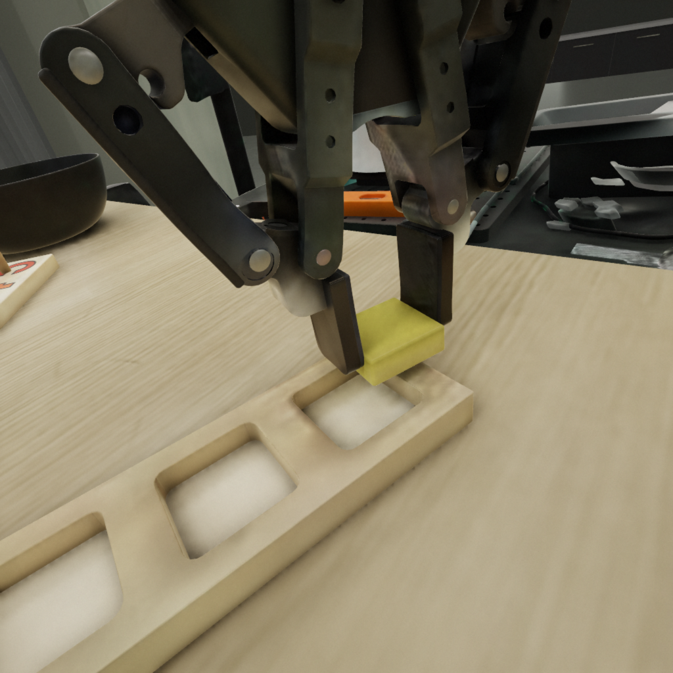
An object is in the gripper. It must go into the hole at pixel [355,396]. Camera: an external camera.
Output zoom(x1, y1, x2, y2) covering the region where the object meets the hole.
zoom(240, 220, 600, 580)
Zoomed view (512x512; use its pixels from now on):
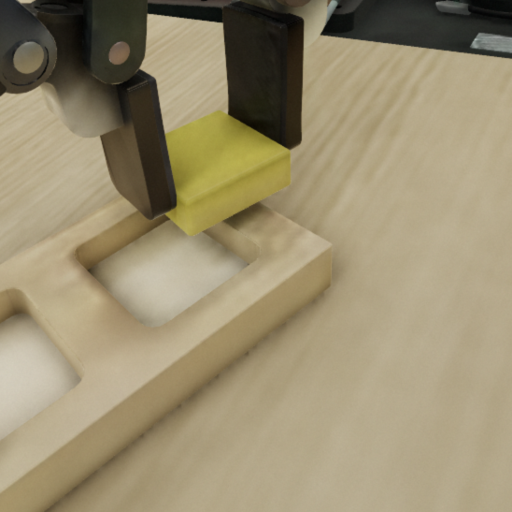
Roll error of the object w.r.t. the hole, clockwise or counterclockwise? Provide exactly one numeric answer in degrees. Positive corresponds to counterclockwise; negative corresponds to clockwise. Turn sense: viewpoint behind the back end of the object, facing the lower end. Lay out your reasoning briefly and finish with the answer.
Across its lower end, its midline runs from (157, 209) to (255, 161)
Matched to the hole, that would run from (161, 212) to (251, 159)
So it's rolled about 6° clockwise
So: -6
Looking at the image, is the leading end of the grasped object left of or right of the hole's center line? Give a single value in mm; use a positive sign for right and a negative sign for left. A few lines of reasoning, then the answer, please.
Lower end at (208, 184), hole at (164, 251)
Gap along the axis ≈ 5.8 mm
Pushed straight in, it lands at (210, 201)
Its miss has a component of 52.3 px right
Scale that way ≈ 3.88 px/mm
Offset = 52.3 / 3.88 = 13.5 mm
So: 13.5
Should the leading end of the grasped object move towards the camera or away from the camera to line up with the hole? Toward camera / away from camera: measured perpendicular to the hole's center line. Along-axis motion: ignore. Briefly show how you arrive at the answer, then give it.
Lower end at (208, 184), hole at (164, 251)
Gap along the axis ≈ 5.8 mm
Pushed straight in, it lands at (210, 201)
Its miss has a component of 42.5 px away from the camera
Scale that way ≈ 2.51 px/mm
Offset = 42.5 / 2.51 = 16.9 mm
So: towards
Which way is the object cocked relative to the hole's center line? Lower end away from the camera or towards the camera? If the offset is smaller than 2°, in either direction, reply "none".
none
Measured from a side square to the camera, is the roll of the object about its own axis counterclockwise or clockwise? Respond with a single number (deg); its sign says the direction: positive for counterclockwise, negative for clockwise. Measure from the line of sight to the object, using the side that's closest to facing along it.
32
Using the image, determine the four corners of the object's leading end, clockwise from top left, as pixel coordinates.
(129, 184), (222, 140), (292, 185), (190, 239)
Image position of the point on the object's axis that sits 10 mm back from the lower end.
(204, 153)
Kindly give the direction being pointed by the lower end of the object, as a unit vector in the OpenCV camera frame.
[0.15, 0.82, 0.55]
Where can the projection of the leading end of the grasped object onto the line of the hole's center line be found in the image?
(161, 233)
